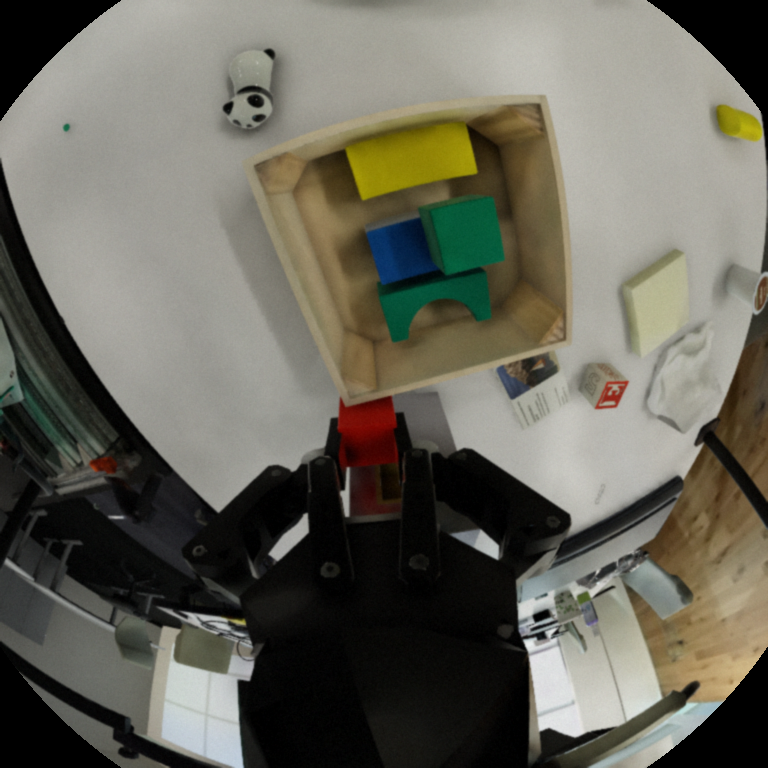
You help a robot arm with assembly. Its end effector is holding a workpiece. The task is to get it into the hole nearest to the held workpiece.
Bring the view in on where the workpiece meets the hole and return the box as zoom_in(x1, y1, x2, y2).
zoom_in(240, 310, 470, 540)
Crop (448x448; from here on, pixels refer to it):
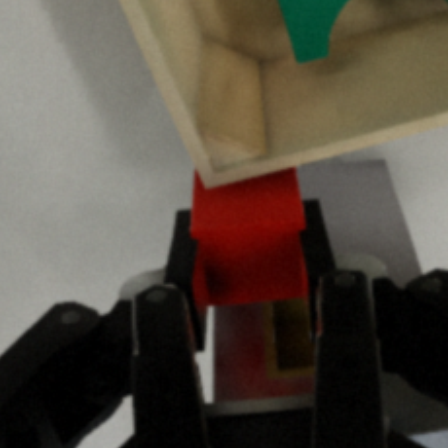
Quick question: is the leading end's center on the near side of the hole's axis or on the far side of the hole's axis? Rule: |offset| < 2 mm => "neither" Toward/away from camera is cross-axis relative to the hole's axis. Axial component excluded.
far side
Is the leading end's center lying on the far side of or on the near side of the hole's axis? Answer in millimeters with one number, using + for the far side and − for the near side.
11.4
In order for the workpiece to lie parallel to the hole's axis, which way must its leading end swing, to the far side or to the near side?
far side
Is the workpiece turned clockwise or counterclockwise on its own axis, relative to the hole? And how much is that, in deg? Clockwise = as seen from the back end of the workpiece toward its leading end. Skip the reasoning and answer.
0.8° counterclockwise
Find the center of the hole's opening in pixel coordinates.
x=323, y=322
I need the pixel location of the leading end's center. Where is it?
x=253, y=268
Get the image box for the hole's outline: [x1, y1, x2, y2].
[269, 279, 382, 370]
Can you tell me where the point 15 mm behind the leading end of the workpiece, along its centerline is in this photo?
x=249, y=229
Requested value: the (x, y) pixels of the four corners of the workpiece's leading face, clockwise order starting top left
x=205, y=240, x=297, y=232, x=308, y=299, x=204, y=308
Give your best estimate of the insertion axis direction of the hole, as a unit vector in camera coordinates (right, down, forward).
[0.05, 0.82, 0.58]
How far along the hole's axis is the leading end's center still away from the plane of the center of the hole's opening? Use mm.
13.9 mm
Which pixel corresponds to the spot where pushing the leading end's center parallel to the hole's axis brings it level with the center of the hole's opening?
x=257, y=298
